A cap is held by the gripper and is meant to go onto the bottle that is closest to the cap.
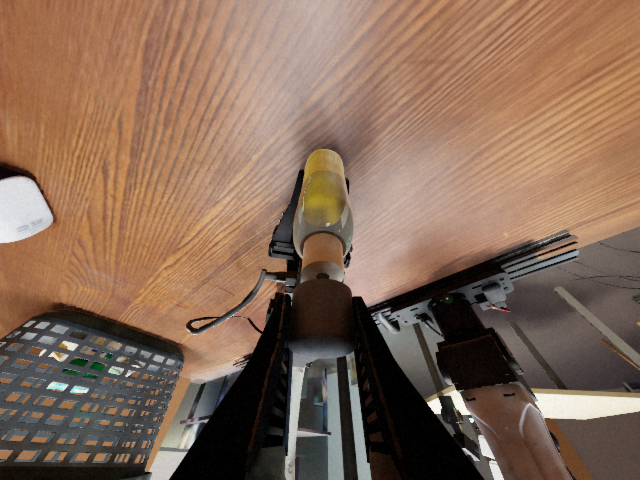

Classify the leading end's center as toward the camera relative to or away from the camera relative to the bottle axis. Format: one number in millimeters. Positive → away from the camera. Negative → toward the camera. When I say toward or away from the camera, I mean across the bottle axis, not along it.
-0.7

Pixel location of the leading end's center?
[322, 295]

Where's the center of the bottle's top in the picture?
[322, 277]

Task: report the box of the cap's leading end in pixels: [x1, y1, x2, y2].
[292, 278, 352, 309]

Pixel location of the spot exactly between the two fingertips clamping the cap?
[322, 302]

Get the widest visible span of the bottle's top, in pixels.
43

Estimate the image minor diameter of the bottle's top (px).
28

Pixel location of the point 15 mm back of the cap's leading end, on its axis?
[322, 323]

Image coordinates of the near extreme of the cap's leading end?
[322, 278]

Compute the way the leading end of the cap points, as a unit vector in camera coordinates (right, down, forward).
[0.01, -0.69, 0.73]

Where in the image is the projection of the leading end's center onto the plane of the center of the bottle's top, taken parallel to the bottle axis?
[322, 276]
